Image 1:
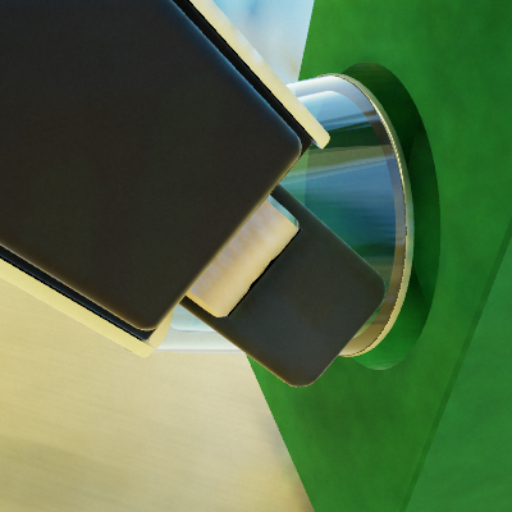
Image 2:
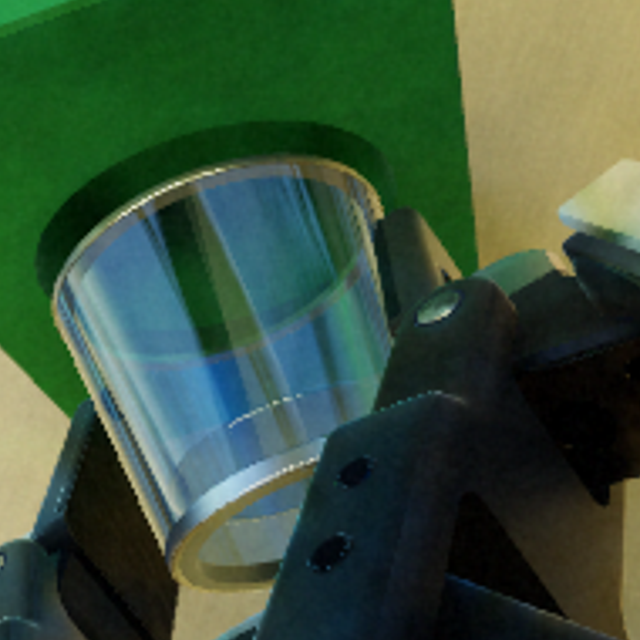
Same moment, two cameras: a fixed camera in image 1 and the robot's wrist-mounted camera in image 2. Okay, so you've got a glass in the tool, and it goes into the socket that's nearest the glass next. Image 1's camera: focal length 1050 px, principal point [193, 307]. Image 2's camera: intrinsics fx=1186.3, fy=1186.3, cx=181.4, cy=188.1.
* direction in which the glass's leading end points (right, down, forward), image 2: [-0.29, -0.75, 0.59]
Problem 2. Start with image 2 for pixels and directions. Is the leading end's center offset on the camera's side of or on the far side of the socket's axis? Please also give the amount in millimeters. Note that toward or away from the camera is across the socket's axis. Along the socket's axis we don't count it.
far side, 0.3 mm
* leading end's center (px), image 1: [336, 216]
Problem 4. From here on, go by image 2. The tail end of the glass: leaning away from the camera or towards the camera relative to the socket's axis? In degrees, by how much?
towards, 3°
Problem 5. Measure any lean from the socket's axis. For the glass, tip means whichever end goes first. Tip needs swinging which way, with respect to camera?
Toward the camera.
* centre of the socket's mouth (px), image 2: [218, 237]
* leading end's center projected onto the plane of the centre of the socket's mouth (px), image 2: [211, 240]
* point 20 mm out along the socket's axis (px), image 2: [253, 358]
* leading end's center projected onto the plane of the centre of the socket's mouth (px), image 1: [361, 215]
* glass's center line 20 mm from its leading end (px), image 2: [265, 386]
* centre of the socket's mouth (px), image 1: [363, 217]
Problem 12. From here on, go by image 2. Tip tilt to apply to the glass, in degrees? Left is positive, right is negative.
-5°
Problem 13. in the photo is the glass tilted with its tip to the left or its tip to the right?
left
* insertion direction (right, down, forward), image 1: [0.96, -0.08, 0.27]
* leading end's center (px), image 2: [219, 267]
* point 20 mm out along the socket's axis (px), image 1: [257, 224]
